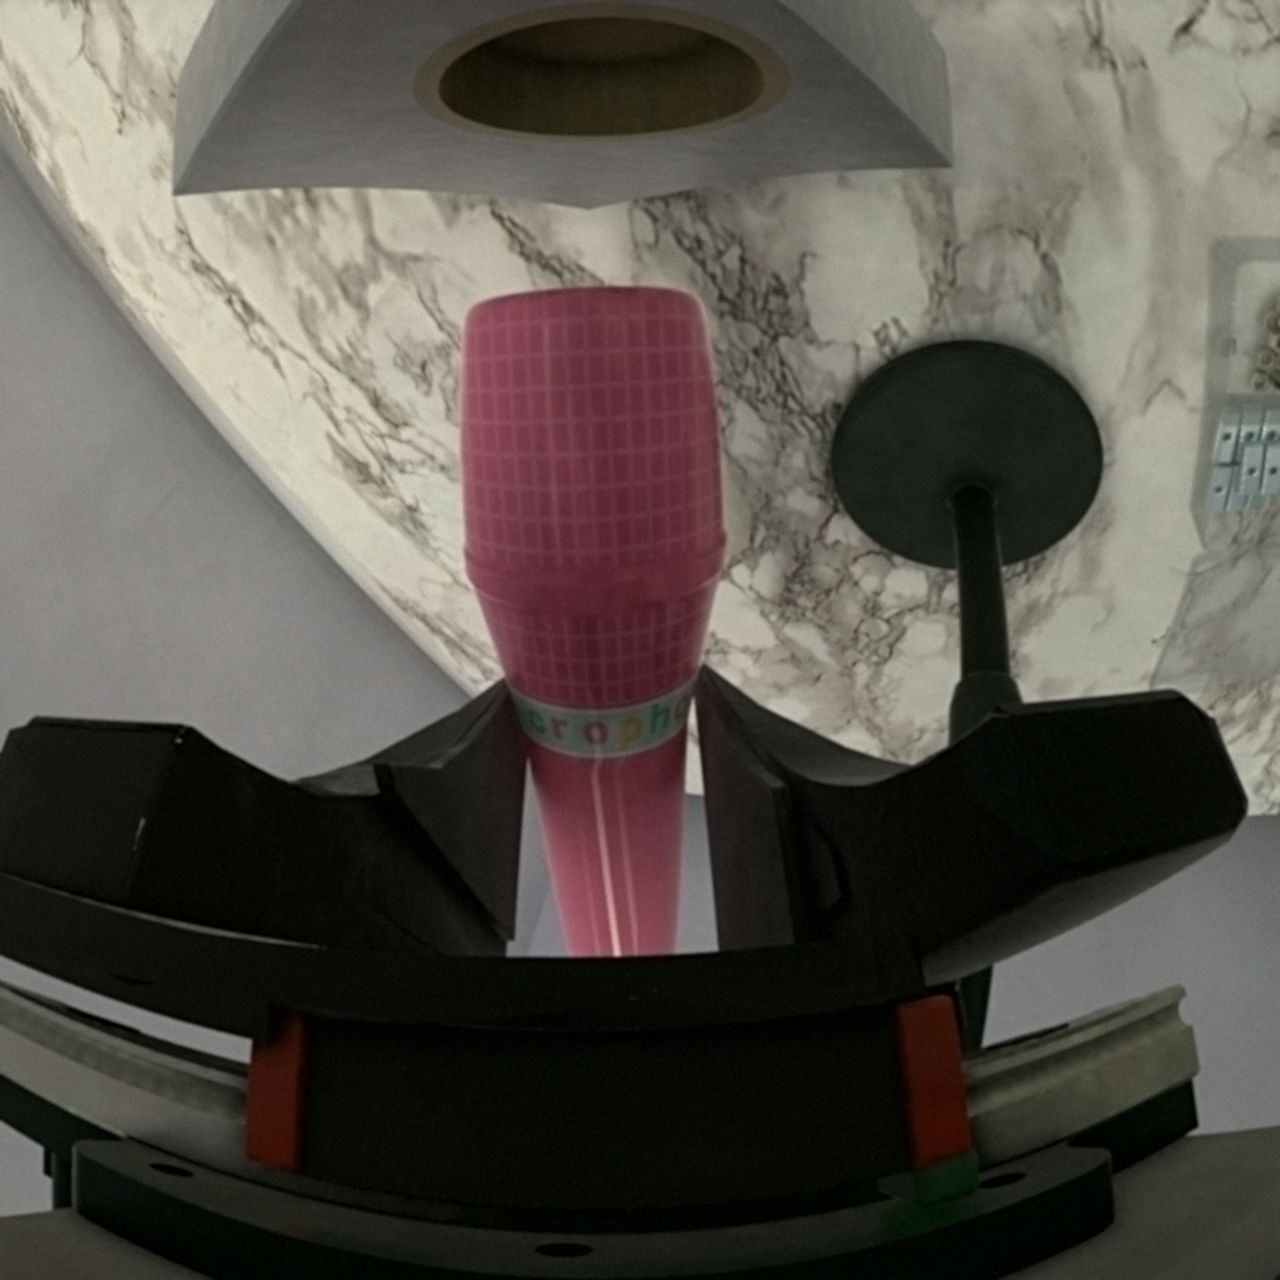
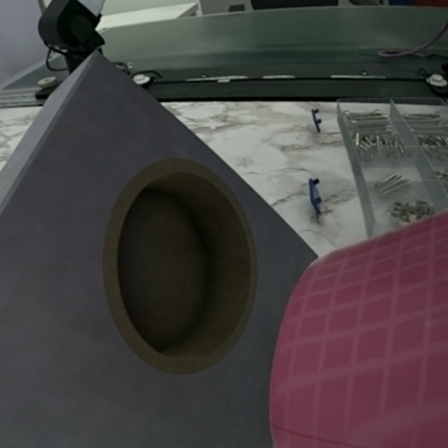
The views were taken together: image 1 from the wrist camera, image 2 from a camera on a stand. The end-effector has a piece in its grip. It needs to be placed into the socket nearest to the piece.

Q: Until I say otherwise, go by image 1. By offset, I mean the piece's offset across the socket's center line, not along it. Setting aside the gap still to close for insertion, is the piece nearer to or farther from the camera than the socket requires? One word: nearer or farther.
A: farther
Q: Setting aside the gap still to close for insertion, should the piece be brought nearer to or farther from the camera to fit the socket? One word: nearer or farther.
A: nearer
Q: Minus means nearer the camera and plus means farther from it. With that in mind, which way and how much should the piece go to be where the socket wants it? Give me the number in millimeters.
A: -22 mm
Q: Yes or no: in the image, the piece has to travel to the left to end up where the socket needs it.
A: No
